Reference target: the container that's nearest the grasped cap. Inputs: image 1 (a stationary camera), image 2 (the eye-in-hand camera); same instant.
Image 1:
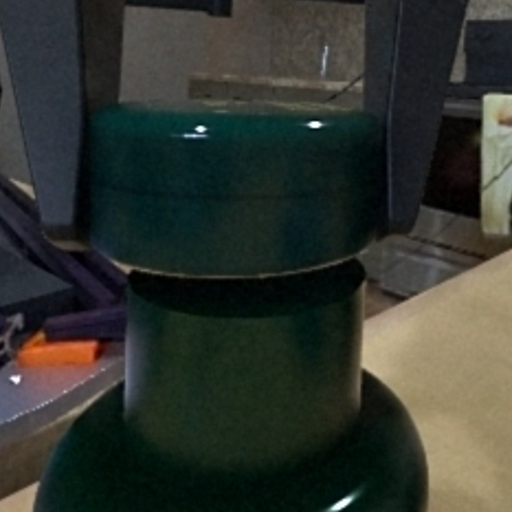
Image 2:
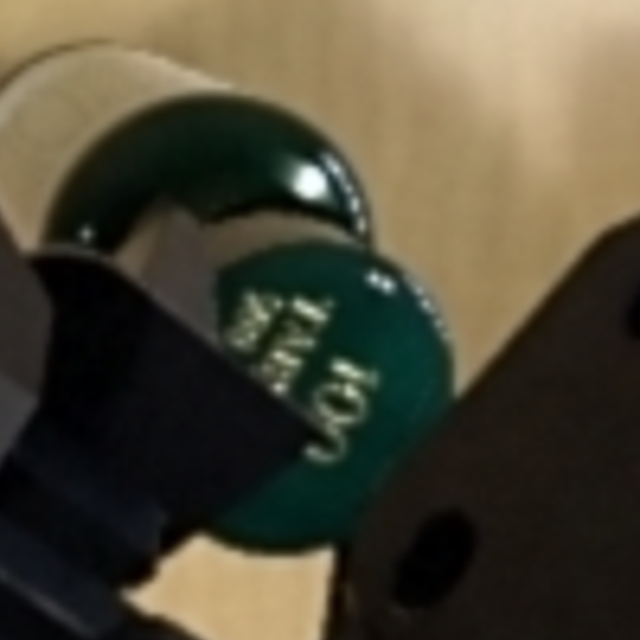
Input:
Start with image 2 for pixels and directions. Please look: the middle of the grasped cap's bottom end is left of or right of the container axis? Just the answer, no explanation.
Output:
left
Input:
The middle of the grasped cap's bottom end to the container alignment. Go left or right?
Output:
right
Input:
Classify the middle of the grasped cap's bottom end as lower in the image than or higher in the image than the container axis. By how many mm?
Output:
lower, 5.8 mm
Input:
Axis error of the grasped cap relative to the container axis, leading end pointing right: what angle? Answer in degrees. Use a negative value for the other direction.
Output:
+0.1
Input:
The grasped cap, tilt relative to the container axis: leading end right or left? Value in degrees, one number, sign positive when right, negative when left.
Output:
+0.1
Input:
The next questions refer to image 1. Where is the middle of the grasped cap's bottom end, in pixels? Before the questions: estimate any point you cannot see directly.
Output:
(241, 231)
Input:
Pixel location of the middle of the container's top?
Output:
(251, 268)
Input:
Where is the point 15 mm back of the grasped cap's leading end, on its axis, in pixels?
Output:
(244, 127)
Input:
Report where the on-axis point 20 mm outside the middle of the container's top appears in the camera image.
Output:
(257, 120)
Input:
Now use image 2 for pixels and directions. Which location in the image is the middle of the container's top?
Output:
(272, 312)
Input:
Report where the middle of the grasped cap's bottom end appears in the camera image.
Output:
(258, 364)
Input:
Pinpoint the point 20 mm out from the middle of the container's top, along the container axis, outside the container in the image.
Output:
(327, 354)
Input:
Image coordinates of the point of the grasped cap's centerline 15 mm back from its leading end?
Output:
(299, 400)
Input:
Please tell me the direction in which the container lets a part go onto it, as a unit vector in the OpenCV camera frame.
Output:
[-0.25, -0.07, 0.97]
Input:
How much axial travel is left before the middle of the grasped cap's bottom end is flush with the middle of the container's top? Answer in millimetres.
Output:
3.3 mm
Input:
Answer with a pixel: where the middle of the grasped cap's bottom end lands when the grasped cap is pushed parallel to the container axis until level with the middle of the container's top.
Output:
(250, 357)
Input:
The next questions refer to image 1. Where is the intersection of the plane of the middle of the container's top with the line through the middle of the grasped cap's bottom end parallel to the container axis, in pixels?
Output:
(240, 253)
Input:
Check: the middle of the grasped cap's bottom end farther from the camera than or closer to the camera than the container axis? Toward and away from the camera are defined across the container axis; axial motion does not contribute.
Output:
farther
